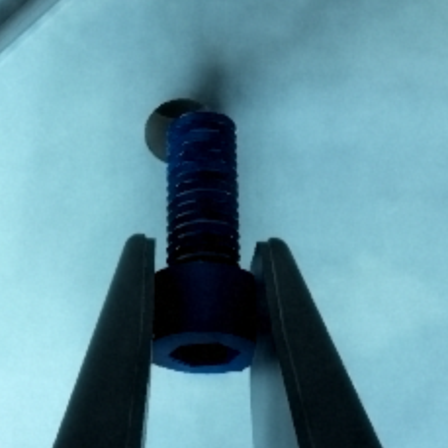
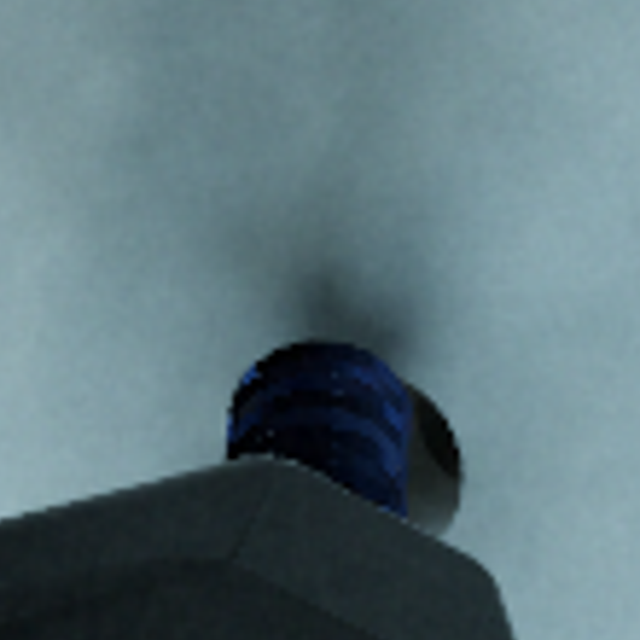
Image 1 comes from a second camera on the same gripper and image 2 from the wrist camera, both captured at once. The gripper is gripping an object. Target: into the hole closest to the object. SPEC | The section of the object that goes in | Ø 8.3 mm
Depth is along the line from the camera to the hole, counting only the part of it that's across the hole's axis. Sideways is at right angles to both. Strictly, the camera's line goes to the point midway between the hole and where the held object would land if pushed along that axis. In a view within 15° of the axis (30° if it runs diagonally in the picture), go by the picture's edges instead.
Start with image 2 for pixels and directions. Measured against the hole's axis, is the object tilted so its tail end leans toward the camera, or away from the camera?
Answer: toward
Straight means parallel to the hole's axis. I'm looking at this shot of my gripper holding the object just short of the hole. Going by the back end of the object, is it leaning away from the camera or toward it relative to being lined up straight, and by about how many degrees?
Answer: Toward the camera, 11°
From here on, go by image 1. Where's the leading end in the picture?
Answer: (201, 126)
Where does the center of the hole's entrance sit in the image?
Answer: (181, 132)
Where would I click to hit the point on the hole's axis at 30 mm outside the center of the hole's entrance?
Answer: (195, 262)
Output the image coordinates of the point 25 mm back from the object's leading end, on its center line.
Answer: (202, 324)
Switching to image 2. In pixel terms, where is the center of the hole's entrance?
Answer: (372, 468)
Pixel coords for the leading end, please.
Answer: (320, 411)
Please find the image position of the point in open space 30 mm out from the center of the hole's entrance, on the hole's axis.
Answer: (36, 624)
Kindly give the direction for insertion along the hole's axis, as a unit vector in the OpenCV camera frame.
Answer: [0.46, -0.21, 0.86]
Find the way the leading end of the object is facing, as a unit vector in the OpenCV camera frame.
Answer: [0.05, -0.60, 0.80]
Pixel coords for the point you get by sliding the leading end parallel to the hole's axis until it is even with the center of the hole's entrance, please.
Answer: (361, 393)
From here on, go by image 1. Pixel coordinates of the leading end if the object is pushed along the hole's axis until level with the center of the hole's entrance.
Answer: (199, 112)
